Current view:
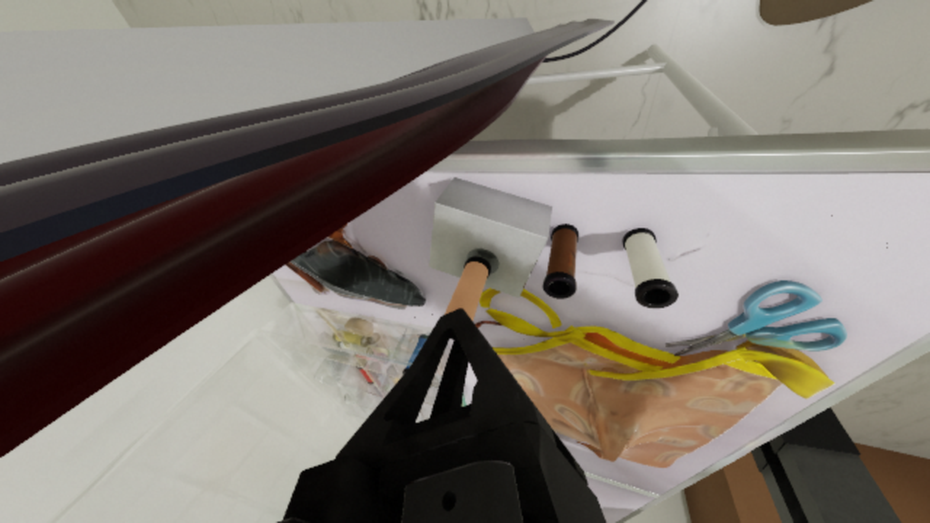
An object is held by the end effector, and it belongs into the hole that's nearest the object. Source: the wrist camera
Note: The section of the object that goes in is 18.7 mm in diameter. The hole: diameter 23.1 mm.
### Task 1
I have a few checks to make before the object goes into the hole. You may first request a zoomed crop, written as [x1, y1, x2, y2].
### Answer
[380, 190, 530, 340]
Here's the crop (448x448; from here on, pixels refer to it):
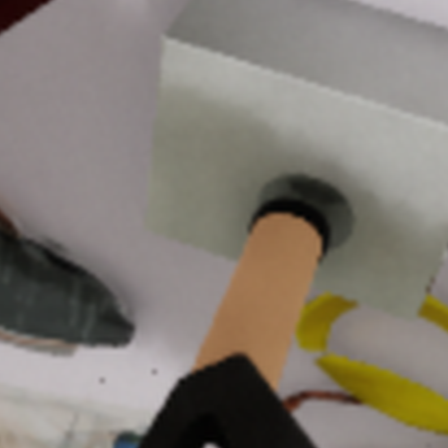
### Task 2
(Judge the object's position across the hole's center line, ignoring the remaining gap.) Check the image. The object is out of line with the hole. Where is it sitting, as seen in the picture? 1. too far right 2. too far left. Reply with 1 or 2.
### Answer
2
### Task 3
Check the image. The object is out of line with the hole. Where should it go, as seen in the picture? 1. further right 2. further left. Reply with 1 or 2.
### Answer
1
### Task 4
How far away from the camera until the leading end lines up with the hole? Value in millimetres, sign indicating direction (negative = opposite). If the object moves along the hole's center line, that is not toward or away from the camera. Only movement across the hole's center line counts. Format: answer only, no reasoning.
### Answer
-5
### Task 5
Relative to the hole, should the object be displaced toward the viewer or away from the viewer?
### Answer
Toward the viewer
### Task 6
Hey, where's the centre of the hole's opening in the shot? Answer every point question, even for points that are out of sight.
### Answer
(304, 215)
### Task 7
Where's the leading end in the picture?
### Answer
(292, 227)
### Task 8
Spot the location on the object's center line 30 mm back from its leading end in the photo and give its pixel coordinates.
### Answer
(256, 322)
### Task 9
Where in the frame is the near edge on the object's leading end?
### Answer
(303, 199)
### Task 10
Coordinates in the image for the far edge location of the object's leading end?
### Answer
(282, 253)
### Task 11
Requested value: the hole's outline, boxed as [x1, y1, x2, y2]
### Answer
[256, 174, 354, 252]
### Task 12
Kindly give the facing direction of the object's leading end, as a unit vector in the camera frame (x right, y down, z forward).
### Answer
[0.28, -0.64, 0.71]
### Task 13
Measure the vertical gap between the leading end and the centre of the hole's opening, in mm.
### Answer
0 mm
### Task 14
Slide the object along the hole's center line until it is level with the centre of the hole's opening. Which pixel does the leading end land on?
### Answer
(292, 226)
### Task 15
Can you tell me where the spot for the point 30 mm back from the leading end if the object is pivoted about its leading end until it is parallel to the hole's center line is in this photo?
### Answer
(254, 323)
